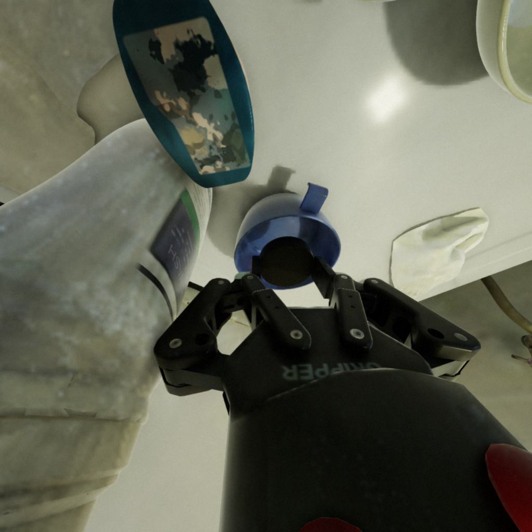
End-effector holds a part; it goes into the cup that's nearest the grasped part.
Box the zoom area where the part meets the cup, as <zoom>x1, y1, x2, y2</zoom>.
<zoom>170, 130, 350, 310</zoom>
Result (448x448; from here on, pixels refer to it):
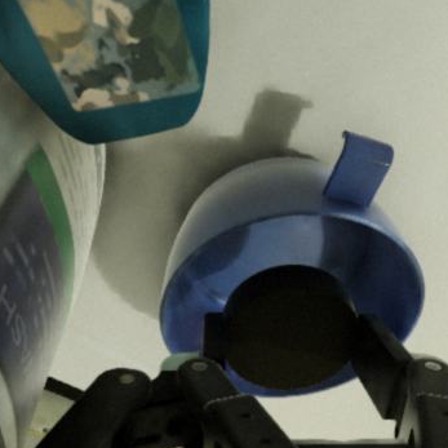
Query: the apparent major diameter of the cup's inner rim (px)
259 px
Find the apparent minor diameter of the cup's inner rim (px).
176 px
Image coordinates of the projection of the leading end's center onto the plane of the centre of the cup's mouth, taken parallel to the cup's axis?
[284, 305]
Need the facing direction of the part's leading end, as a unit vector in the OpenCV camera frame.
[-0.04, -0.67, 0.74]
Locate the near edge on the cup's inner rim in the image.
[272, 217]
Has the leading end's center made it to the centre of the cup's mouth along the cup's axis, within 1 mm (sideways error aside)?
no
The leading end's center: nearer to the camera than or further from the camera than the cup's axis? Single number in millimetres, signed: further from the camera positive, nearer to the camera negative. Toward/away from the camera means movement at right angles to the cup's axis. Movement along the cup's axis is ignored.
-10.9
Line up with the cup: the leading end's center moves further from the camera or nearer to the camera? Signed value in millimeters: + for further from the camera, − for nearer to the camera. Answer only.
10.9
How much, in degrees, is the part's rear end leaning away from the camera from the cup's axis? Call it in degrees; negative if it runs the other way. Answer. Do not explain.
-5.7
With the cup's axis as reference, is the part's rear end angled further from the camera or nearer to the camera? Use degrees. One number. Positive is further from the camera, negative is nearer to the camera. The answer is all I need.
-5.7
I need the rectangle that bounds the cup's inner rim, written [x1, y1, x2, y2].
[163, 215, 419, 396]
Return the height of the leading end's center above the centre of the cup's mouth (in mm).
7.2 mm
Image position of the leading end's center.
[286, 319]
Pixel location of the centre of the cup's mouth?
[290, 324]
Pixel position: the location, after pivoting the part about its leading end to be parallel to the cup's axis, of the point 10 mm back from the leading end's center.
[290, 338]
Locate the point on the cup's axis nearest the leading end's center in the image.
[293, 337]
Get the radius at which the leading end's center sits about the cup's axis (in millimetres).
11.0 mm
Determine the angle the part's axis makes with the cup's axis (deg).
5.8°
